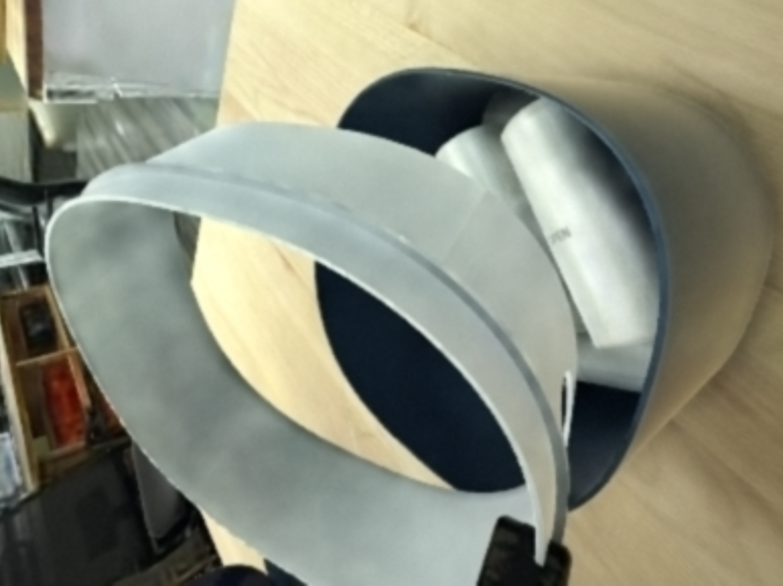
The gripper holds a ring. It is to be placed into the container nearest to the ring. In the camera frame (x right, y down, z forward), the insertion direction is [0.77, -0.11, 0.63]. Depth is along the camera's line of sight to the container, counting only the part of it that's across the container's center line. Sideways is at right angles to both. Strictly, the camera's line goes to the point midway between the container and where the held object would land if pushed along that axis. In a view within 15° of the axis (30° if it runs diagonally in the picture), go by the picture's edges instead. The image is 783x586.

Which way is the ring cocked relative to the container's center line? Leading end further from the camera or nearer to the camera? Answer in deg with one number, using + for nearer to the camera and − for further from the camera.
-7
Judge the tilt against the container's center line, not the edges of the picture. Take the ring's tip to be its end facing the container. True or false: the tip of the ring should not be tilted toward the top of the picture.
True
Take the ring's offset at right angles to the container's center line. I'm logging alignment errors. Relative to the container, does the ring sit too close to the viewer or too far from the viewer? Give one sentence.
It sits too far from the viewer.
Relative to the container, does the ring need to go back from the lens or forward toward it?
Forward toward the lens, 7.8 mm.
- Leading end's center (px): (343, 326)
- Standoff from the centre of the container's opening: 33.7 mm
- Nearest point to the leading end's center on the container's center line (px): (354, 308)
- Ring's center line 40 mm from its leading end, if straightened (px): (214, 370)
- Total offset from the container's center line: 8.8 mm
